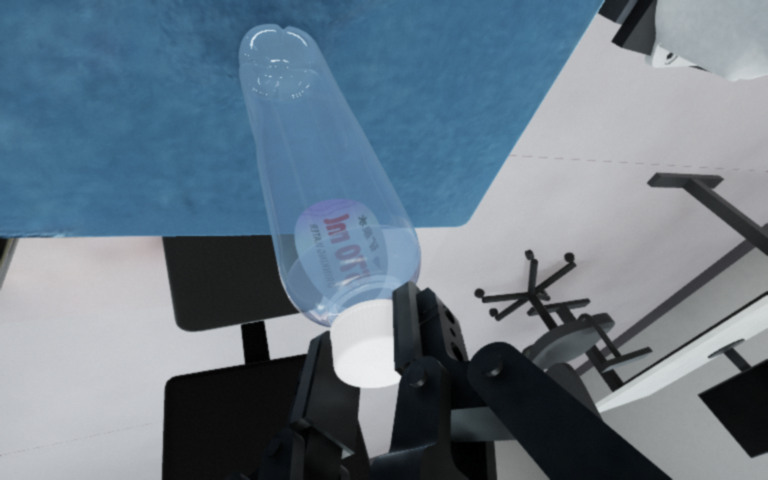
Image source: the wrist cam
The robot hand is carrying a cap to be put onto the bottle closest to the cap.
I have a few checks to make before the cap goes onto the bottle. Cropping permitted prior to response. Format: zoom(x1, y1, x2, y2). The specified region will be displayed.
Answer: zoom(300, 250, 480, 430)
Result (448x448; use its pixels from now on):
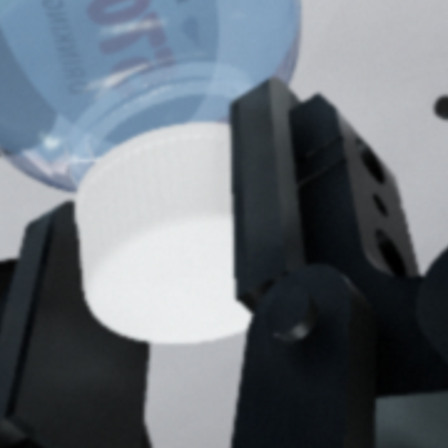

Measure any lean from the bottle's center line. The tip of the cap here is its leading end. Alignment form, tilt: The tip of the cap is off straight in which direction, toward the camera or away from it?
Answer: The tip is off straight by 10° away from the camera.

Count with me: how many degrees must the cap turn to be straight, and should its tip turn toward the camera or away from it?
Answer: 10 degrees, toward the camera.

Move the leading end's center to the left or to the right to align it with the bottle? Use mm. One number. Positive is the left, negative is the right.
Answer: -0.5

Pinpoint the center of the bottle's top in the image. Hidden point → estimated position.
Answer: [172, 146]

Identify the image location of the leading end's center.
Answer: [185, 195]

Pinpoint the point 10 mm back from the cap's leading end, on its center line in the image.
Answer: [195, 254]

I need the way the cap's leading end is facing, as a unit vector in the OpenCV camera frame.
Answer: [-0.16, -0.65, 0.75]

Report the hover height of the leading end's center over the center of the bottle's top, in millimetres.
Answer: 9.3 mm

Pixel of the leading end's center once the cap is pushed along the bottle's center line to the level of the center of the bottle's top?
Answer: [167, 141]

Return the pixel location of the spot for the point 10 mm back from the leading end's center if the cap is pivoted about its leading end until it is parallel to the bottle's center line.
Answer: [208, 257]
